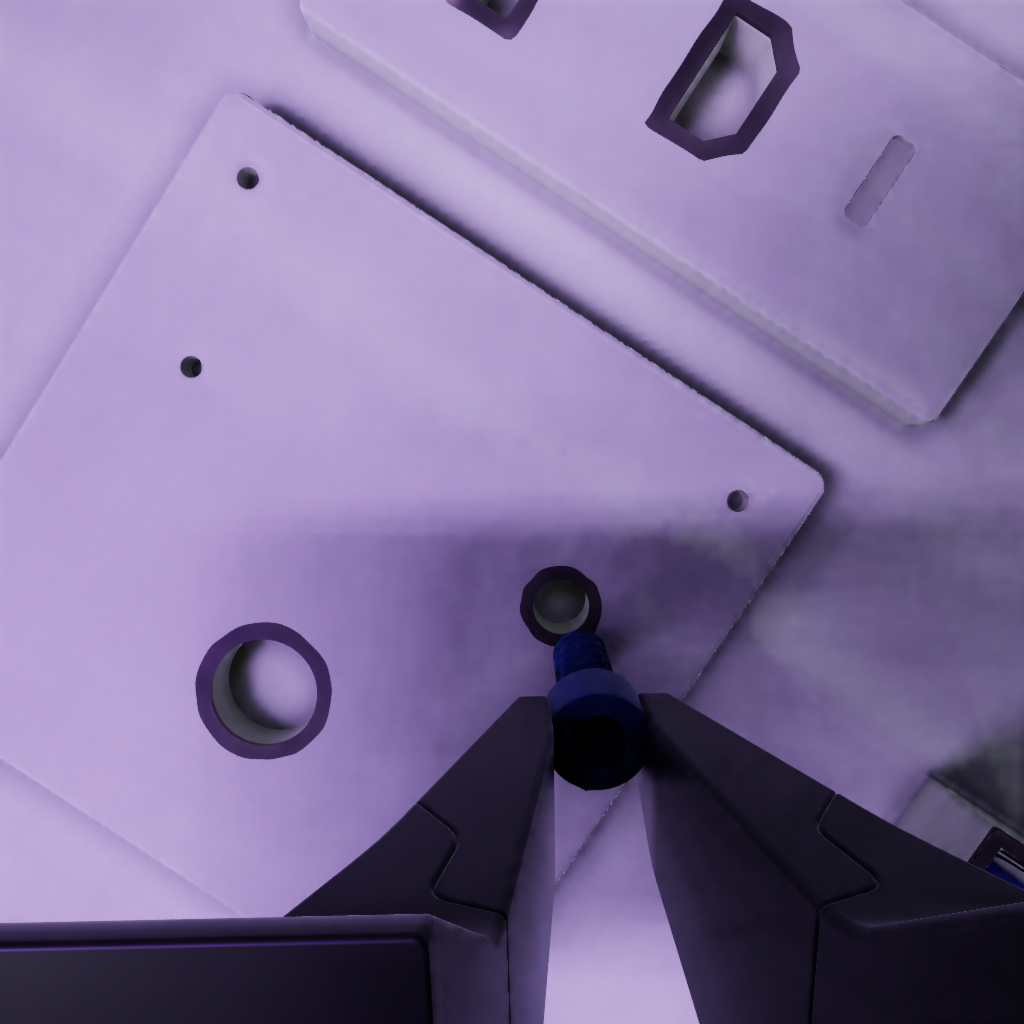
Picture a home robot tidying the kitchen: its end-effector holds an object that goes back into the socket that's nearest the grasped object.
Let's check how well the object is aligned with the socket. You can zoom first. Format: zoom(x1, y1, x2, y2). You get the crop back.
zoom(450, 530, 670, 750)
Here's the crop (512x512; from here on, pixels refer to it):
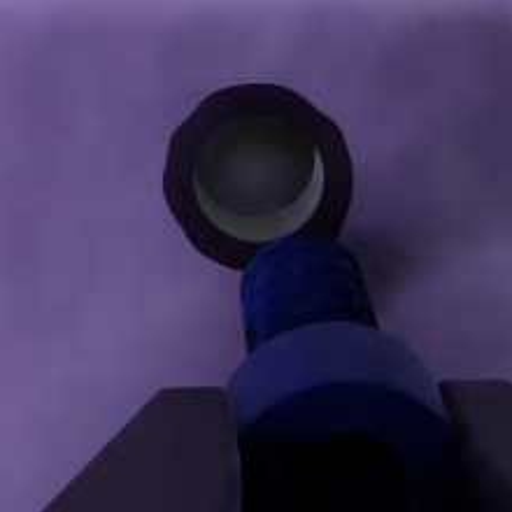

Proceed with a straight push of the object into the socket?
Not yet. Tilt the object's back end 9° up in the image, pivoting on its leading end. Shift the object 2.8 mm left and 7.0 mm up in the image. Then guide it straight in.

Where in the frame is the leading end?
(301, 288)

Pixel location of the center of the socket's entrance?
(258, 179)

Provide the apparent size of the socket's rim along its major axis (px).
131 px

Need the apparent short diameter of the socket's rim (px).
129 px

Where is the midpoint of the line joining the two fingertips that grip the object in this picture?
(311, 475)

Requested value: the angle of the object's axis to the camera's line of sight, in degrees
23°

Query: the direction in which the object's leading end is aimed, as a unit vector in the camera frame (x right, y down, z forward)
[0.00, -0.21, 0.98]

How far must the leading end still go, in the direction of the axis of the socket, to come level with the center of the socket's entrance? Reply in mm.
Hard to tell when looking along the axis: roughly 0 to 6 mm. A look from the side would help.

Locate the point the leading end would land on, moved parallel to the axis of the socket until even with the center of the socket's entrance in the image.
(299, 282)

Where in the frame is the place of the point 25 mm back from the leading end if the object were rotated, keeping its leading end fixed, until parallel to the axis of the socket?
(329, 396)
